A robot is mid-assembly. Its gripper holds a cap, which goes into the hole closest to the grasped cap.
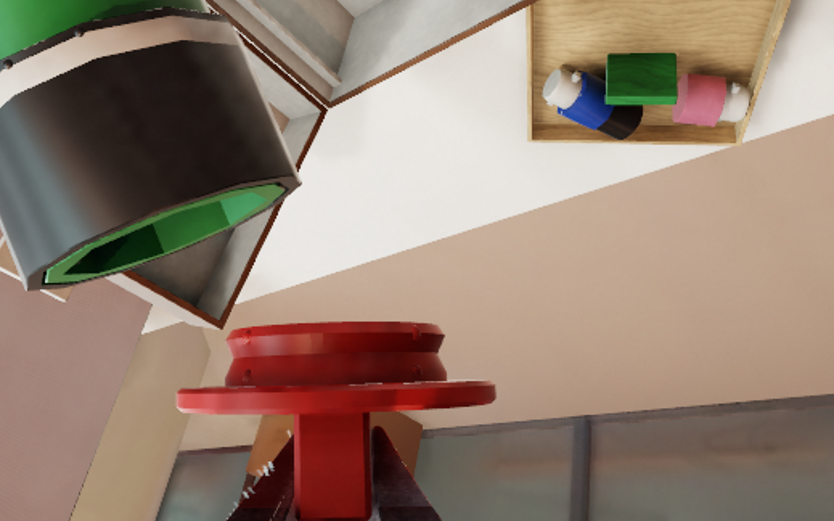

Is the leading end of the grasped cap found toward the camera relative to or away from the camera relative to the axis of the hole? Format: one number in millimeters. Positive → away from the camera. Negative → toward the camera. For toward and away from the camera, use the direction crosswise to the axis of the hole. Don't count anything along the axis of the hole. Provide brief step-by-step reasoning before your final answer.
Leading end at [335, 329], hole at [170, 235]
Gap along the axis ≈ 31.5 mm
Pushed straight in, it lands at [271, 177]
Its miss has a component of 16.9 px toward the camera
Scale that way ≈ 0.82 px/mm
Offset = 16.9 / 0.82 = 20.6 mm
Answer: -20.6

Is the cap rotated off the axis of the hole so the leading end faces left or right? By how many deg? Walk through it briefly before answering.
Leading end at [335, 329]
30 mm back along its center line: [339, 496]
If it were straight, that would be at [397, 478]
The difference has a component of 61.6 px left
At about 5.47 px/mm, that's 61.6 / 5.47 = 11.3 mm
Its tail end leans asin(11.3 / 30) = 22° that way, so its leading end points right
Answer: Right, 22 degrees

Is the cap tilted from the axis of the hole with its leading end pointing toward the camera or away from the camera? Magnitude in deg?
Away, 5 degrees

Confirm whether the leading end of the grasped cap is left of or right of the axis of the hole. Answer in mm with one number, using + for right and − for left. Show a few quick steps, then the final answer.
Leading end at [335, 329], hole at [170, 235]
Gap along the axis ≈ 31.5 mm
Pushed straight in, it lands at [271, 177]
Its miss has a component of 115.3 px right
Scale that way ≈ 4.98 px/mm
Offset = 115.3 / 4.98 = 23.2 mm
Answer: 23.2

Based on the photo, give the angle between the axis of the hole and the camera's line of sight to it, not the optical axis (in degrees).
81 degrees
